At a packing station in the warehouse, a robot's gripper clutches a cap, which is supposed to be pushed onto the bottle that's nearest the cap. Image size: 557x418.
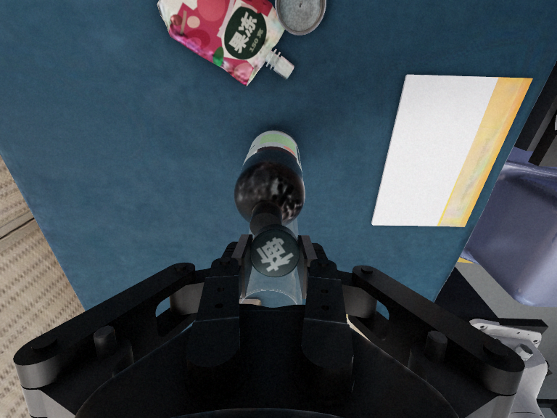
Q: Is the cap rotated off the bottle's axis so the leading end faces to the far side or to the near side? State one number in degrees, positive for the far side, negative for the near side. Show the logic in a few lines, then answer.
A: If it were straight, the cap would be seen about 39° from end-on
It's seen about 18° from end-on
Its rear end leans 39 - 18 = 21° to the near side, so its leading end points to the far side
Final answer: 21
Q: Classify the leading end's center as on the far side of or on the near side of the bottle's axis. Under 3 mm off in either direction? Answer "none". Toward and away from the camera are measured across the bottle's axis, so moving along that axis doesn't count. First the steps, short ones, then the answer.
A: Leading end at [275, 246], bottle at [265, 226]
Gap along the axis ≈ 27.5 mm
Pushed straight on, it lands at [276, 223]
Its miss has a component of 4.5 px to the near side
Scale that way ≈ 1.13 px/mm
Offset = 4.5 / 1.13 = 4.0 mm
Final answer: near side
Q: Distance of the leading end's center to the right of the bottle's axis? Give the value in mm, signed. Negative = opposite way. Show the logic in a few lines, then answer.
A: Leading end at [275, 246], bottle at [265, 226]
Gap along the axis ≈ 27.5 mm
Pushed straight on, it lands at [276, 223]
Its miss has a component of 10.1 px right
Scale that way ≈ 1.36 px/mm
Offset = 10.1 / 1.36 = 7.4 mm
Final answer: 7.4
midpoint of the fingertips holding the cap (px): [274, 253]
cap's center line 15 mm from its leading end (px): [274, 254]
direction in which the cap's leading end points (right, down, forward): [0.00, -0.16, 0.99]
